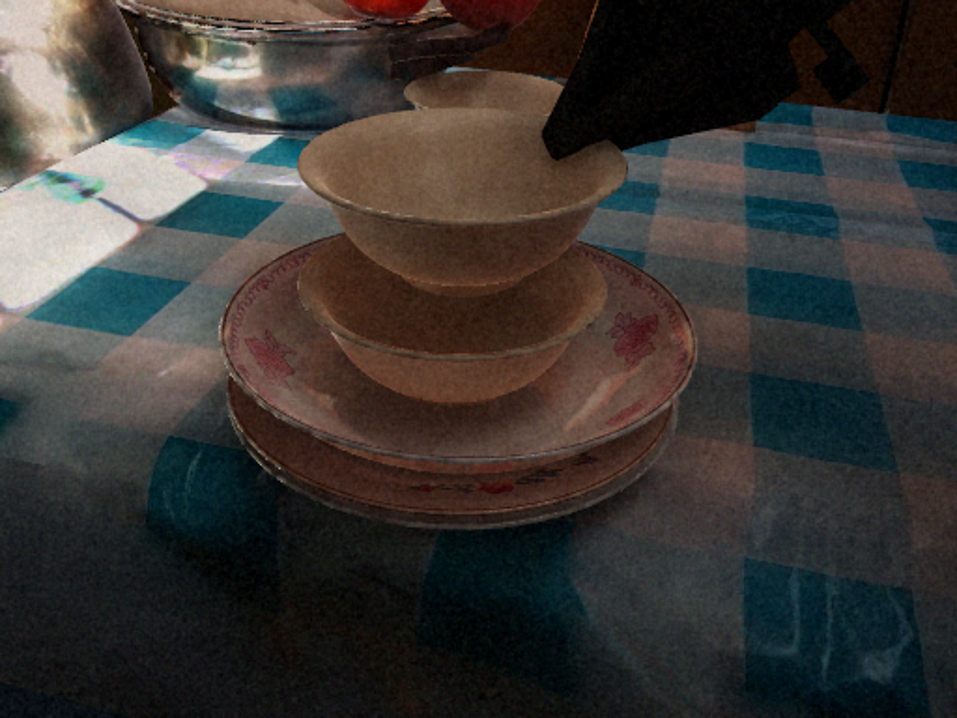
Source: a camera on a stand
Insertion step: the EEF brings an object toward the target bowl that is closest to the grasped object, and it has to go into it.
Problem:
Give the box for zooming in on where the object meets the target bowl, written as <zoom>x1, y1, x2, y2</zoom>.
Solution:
<zoom>220, 0, 790, 570</zoom>
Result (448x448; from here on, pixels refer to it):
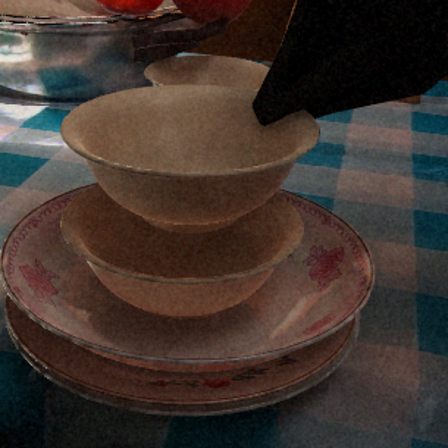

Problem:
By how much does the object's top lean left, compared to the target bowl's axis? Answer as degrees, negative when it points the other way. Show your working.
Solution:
Leading end at (190, 209)
30 mm back along its center line: (190, 150)
If it were straight, that would be at (192, 150)
The difference has a component of 1.6 px left
At about 2.18 px/mm, that's 1.6 / 2.18 = 0.7 mm
Its top leans asin(0.7 / 30) = 1° that way, so its leading end points right
Answer: +1

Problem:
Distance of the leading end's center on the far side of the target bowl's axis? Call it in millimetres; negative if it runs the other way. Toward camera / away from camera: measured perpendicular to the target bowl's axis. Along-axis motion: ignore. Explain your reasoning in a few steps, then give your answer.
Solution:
Leading end at (190, 209), target bowl at (184, 217)
Gap along the axis ≈ 2.9 mm
Pushed straight in, it lands at (190, 214)
Its miss has a component of 3.3 px away from the camera
Scale that way ≈ 0.95 px/mm
Offset = 3.3 / 0.95 = 3.5 mm
Answer: +3.5

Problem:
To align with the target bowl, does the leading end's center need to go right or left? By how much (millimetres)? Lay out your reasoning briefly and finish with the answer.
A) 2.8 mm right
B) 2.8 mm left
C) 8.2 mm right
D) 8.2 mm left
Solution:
Leading end at (190, 209), target bowl at (184, 217)
Gap along the axis ≈ 2.9 mm
Pushed straight in, it lands at (190, 214)
Its miss has a component of 5.8 px right
Scale that way ≈ 2.08 px/mm
Offset = 5.8 / 2.08 = 2.8 mm
Answer: B
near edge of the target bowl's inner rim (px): (182, 277)
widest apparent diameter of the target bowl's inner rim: 224 px
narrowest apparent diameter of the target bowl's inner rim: 105 px
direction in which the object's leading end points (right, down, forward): [-0.01, 0.84, 0.54]
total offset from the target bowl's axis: 4.5 mm
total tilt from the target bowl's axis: 1°
